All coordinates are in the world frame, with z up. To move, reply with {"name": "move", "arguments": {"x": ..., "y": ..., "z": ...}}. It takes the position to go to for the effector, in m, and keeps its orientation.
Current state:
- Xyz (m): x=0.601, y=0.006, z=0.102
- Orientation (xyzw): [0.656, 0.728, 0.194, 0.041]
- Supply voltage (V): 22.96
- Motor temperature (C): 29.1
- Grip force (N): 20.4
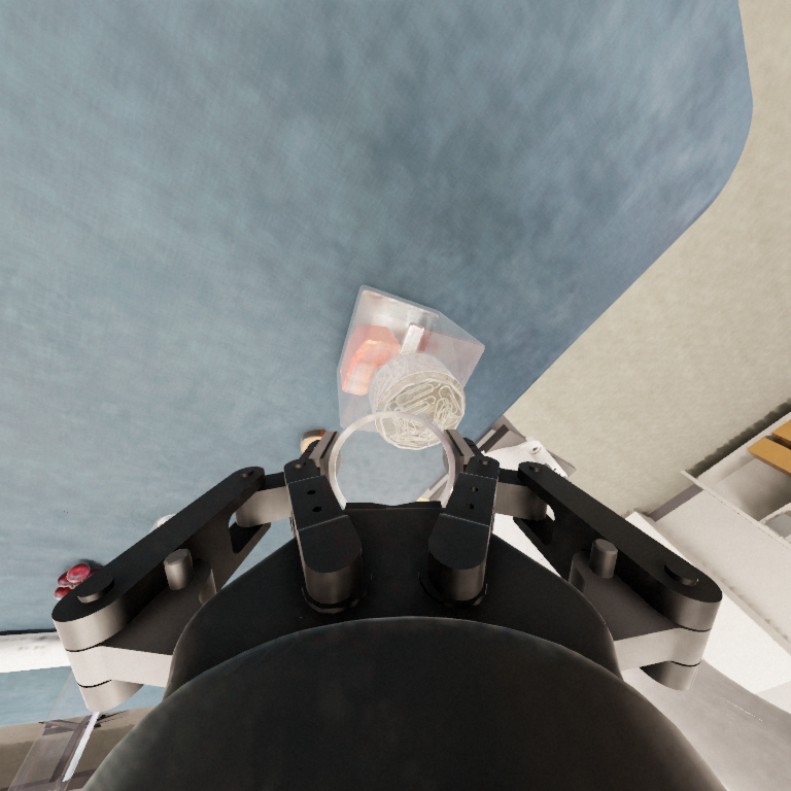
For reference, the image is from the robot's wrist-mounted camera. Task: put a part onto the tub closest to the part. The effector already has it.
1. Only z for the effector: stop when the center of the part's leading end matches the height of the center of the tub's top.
{"name": "move", "arguments": {"x": 0.601, "y": 0.006, "z": 0.075}}

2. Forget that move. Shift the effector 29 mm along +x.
{"name": "move", "arguments": {"x": 0.630, "y": 0.006, "z": 0.102}}
